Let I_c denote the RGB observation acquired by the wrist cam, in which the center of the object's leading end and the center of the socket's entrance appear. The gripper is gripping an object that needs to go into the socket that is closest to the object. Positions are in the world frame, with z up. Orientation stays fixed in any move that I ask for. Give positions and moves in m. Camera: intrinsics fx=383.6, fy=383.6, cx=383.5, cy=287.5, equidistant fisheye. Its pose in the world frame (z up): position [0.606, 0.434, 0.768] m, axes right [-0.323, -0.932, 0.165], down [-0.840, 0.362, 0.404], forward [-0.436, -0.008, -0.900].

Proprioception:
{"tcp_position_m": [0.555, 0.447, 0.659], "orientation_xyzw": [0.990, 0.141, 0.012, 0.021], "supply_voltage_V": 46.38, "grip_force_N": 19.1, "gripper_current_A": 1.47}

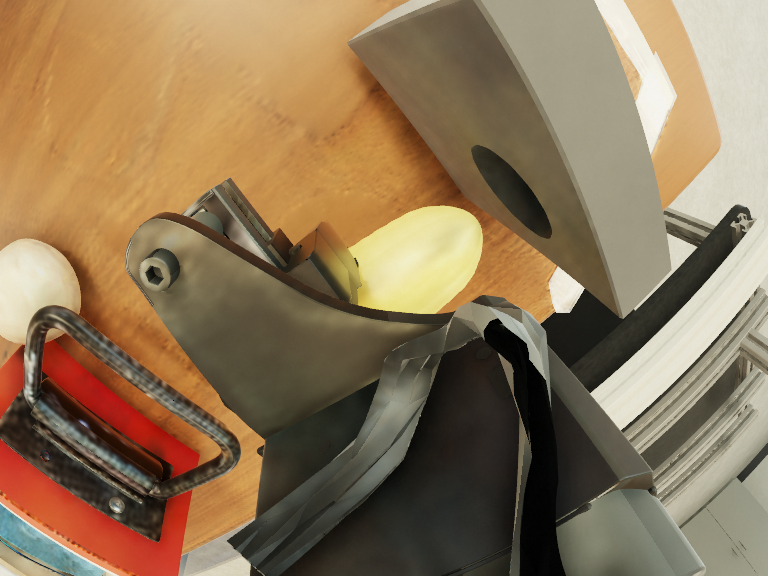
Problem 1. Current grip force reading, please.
19.1 N
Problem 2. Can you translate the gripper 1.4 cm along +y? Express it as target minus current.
[0.000, 0.014, 0.000]
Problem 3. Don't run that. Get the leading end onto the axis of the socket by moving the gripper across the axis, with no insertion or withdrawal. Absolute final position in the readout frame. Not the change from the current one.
[0.561, 0.449, 0.673]
